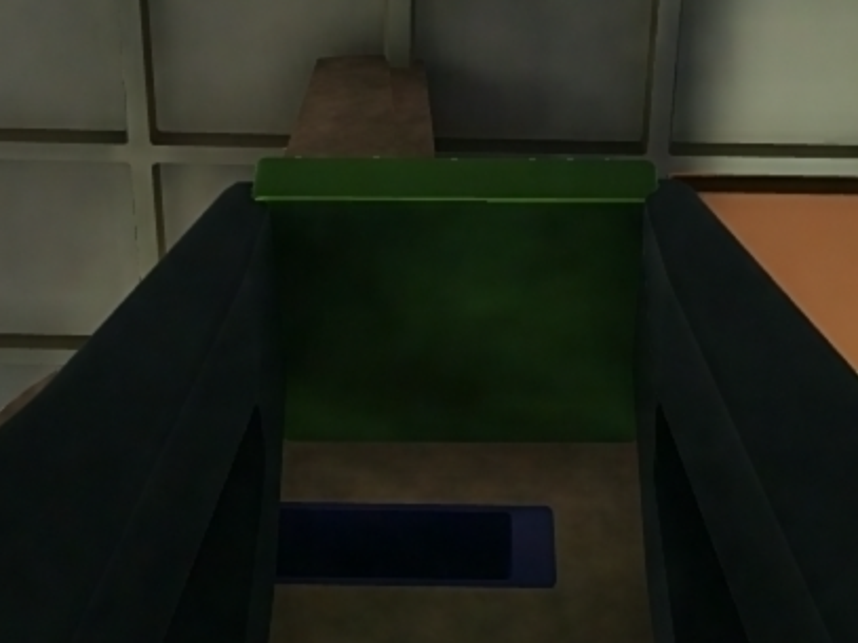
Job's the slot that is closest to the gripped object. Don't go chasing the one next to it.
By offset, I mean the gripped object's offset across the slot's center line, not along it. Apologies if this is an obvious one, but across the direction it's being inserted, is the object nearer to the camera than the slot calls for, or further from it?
further

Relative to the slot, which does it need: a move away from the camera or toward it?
toward

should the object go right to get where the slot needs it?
no

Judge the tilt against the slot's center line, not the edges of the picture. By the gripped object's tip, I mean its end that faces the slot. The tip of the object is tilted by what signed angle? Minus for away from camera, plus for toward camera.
-13°

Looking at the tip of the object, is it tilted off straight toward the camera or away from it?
Away
